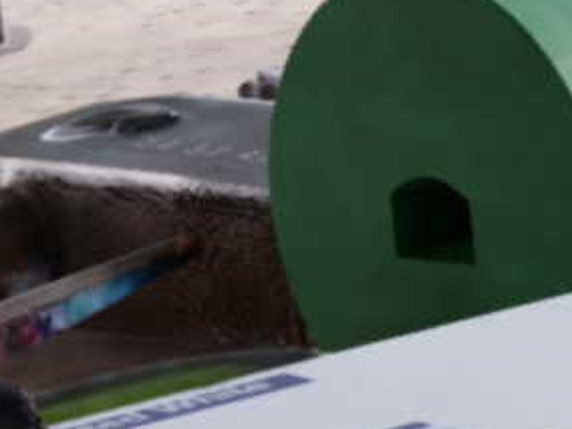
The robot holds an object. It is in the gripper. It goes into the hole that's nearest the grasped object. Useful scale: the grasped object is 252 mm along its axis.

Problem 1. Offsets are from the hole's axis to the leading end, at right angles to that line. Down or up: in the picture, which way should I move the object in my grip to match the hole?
down
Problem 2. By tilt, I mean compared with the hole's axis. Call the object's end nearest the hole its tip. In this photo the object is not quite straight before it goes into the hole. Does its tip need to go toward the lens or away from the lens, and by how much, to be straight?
Away from the lens, 2°
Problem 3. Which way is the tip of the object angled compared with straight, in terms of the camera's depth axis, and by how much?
Toward the camera, 2°
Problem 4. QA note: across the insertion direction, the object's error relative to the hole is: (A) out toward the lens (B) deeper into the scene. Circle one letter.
B
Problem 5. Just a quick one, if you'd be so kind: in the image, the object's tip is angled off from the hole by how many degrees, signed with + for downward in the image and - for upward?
-7°
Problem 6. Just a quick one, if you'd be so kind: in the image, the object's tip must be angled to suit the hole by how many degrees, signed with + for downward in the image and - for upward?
+7°
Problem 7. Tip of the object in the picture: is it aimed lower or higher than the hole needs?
higher
